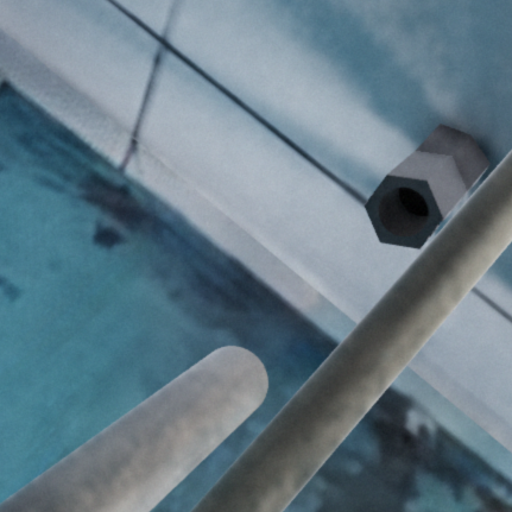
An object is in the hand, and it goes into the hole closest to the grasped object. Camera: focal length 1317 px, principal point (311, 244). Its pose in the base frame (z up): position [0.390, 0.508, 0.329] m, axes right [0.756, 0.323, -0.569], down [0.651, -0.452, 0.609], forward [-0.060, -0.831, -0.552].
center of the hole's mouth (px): (403, 212)
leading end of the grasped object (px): (234, 380)
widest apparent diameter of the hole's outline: 51 px
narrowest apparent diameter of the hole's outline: 48 px
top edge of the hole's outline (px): (403, 187)
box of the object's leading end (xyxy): [199, 345, 268, 415]
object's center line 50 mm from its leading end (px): (156, 444)
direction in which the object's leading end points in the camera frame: [0.22, -0.13, 0.97]
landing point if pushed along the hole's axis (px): (402, 211)
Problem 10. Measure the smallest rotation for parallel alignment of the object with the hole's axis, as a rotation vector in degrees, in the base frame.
[7, 1, -1]
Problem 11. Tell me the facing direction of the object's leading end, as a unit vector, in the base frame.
[0.02, -0.67, -0.74]
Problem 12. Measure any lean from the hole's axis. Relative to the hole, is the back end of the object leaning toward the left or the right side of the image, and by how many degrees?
Toward the right side, 3 degrees
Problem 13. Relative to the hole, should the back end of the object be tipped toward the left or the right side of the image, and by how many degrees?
Toward the left side, 3 degrees
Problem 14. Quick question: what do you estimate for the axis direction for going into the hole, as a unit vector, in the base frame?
[0.00, -0.57, -0.82]
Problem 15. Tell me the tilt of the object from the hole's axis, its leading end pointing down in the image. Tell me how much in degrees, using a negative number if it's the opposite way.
7
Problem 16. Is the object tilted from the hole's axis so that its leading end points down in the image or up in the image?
down
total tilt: 7 deg
